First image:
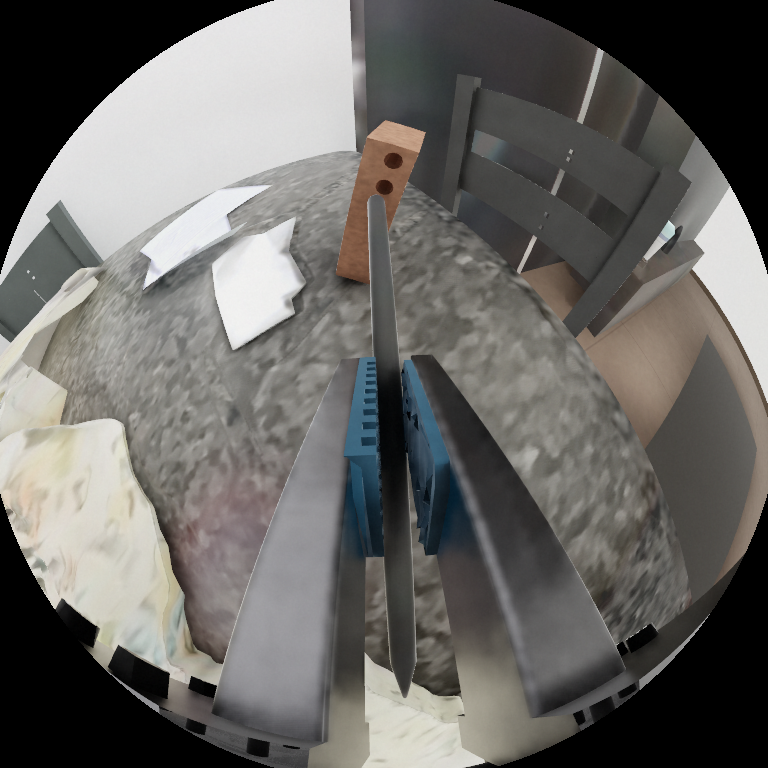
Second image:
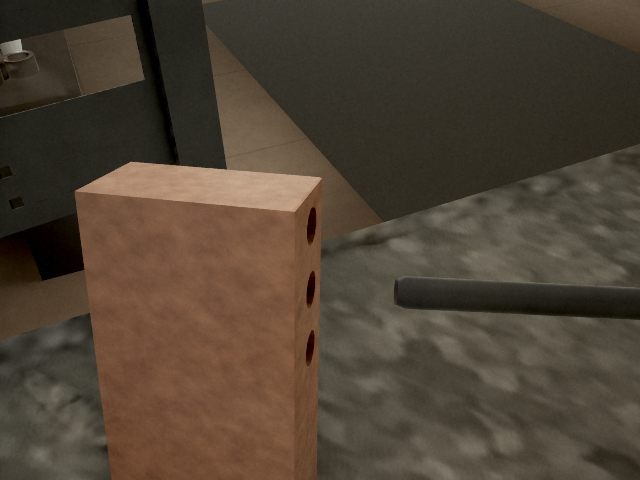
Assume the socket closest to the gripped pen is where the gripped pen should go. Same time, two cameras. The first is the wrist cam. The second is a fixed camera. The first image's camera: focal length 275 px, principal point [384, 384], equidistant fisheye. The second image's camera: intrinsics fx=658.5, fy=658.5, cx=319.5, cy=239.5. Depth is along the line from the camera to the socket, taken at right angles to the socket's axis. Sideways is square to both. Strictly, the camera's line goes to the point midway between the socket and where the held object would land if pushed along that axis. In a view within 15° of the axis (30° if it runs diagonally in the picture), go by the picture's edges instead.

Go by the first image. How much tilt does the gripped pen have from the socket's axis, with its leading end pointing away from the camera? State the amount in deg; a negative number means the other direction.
-1.3

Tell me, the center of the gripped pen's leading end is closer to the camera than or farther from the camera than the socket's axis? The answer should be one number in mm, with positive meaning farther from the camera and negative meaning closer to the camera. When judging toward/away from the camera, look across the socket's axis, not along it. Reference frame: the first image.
-2

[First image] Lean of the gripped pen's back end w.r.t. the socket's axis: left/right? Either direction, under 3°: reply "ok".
Right
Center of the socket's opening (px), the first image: [384, 187]
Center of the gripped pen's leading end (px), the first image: [376, 199]
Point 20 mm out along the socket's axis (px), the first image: [376, 204]
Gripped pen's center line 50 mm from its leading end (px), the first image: [381, 281]
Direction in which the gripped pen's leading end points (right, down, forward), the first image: [-0.05, -0.95, 0.31]
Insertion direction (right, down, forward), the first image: [0.18, -0.89, 0.41]
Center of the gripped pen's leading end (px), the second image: [395, 292]
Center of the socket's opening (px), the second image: [311, 289]
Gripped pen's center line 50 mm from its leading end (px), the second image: [611, 302]
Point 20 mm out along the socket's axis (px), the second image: [395, 299]
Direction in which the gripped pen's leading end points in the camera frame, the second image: [-1.00, -0.05, -0.05]
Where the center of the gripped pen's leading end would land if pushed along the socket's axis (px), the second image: [310, 282]
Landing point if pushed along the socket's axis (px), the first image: [383, 183]
